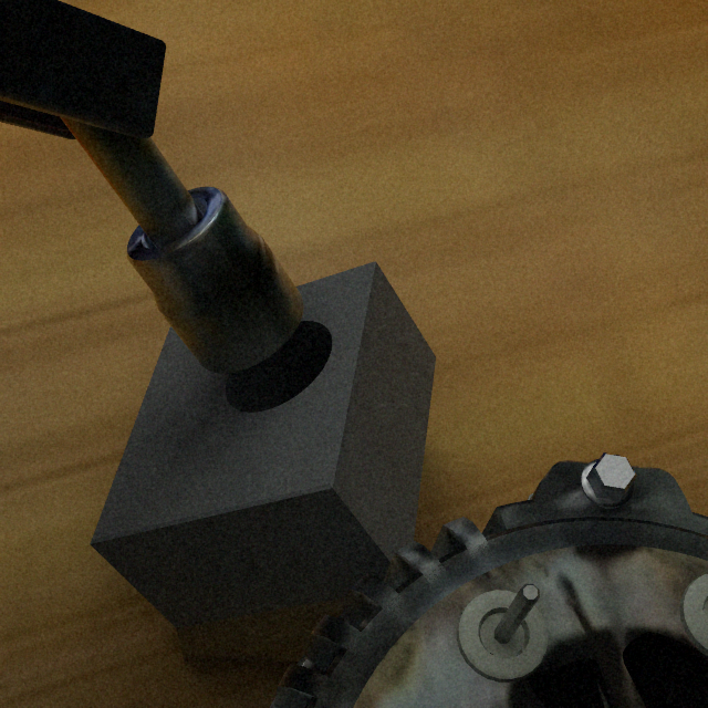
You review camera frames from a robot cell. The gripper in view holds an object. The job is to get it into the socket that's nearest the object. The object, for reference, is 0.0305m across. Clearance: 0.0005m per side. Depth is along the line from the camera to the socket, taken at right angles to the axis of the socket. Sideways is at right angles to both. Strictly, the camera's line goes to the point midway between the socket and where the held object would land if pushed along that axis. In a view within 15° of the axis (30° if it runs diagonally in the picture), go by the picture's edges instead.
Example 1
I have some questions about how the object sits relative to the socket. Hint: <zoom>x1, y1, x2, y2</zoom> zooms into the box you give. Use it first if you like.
<zoom>30, 80, 440, 490</zoom>
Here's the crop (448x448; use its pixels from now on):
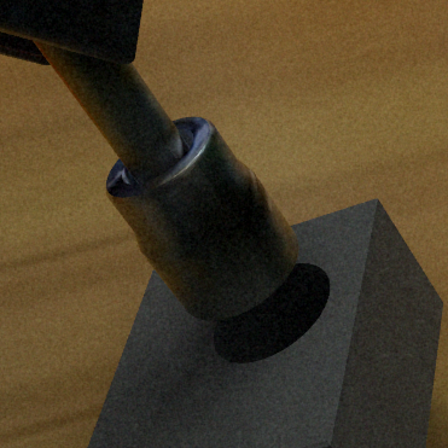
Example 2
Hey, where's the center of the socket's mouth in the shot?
(271, 311)
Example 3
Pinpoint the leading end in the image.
(242, 273)
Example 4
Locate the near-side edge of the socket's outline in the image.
(294, 342)
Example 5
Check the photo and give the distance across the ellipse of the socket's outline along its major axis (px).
134 px
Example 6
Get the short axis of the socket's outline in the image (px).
74 px
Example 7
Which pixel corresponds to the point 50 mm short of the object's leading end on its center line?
(120, 105)
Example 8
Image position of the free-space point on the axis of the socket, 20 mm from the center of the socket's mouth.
(226, 252)
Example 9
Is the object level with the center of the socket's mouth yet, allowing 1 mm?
No
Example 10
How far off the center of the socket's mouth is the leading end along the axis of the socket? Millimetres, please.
11.8 mm
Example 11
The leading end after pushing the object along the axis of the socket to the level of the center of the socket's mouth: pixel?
(268, 308)
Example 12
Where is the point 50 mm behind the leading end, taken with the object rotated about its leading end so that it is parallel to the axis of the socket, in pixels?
(118, 108)
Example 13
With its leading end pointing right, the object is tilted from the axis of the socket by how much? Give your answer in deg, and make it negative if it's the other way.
-1
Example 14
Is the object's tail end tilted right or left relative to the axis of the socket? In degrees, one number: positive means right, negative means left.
+1
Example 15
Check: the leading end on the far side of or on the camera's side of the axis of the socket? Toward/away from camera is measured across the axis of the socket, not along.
Far side
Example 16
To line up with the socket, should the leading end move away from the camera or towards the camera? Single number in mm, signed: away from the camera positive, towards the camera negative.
-1.9
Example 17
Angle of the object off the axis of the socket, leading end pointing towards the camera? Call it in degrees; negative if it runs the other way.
+1
